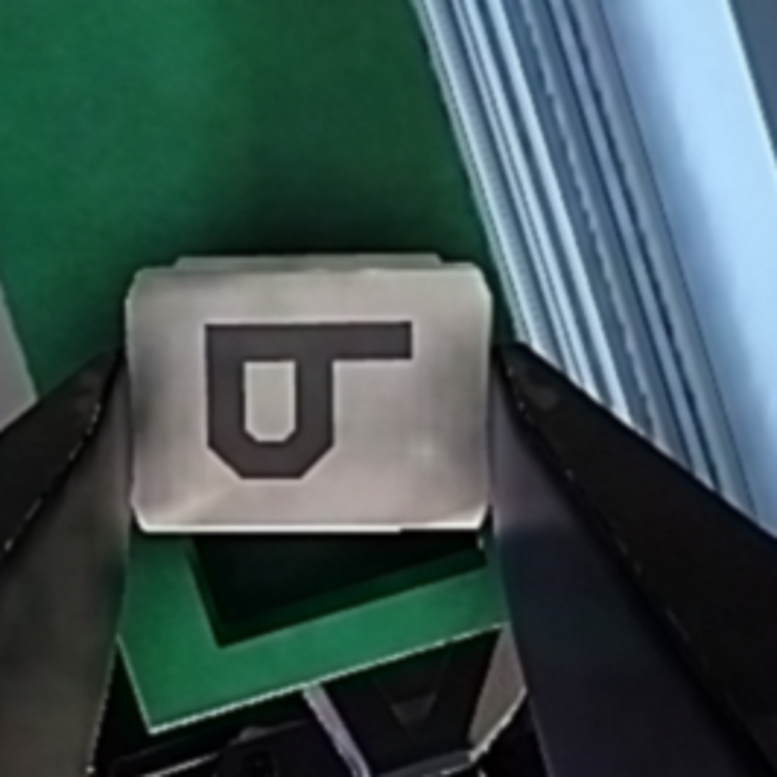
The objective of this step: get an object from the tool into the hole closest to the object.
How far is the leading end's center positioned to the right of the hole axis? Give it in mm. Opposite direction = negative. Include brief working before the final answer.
Leading end at [309, 376], hole at [311, 480]
Gap along the axis ≈ 3.8 mm
Pushed straight in, it lands at [308, 369]
Its miss has a component of 2.8 px to the left
Scale that way ≈ 10.89 px/mm
Offset = 2.8 / 10.89 = 0.3 mm
Answer: -0.3

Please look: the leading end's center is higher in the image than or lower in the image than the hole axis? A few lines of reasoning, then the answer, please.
Leading end at [309, 376], hole at [311, 480]
Gap along the axis ≈ 3.8 mm
Pushed straight in, it lands at [308, 369]
Its miss has a component of 111.6 px toward the top of the picture
Scale that way ≈ 10.72 px/mm
Offset = 111.6 / 10.72 = 10.4 mm
Answer: Higher

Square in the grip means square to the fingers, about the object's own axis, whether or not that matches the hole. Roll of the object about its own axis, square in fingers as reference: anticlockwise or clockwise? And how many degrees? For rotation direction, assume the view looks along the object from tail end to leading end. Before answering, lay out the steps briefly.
Across its leading end, its midline runs from [180, 378] to [438, 375]
Square in the fingers, that would run from [180, 378] to [438, 374]
So it's rolled about 0°
Answer: 0°

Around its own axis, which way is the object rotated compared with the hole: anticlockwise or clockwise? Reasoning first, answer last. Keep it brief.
Across its leading end, its midline runs from [180, 378] to [438, 375]
Matched to the hole, that would run from [186, 415] to [432, 338]
So it's rolled about 17° clockwise
Answer: Clockwise

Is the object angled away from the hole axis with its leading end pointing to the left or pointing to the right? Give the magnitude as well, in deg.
Right, 1°
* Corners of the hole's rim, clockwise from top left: [133, 395], [406, 308], [488, 566], [217, 649]
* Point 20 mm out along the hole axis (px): [314, 542]
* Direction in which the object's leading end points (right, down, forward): [0.03, -0.09, 1.00]
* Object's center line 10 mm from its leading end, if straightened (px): [310, 398]
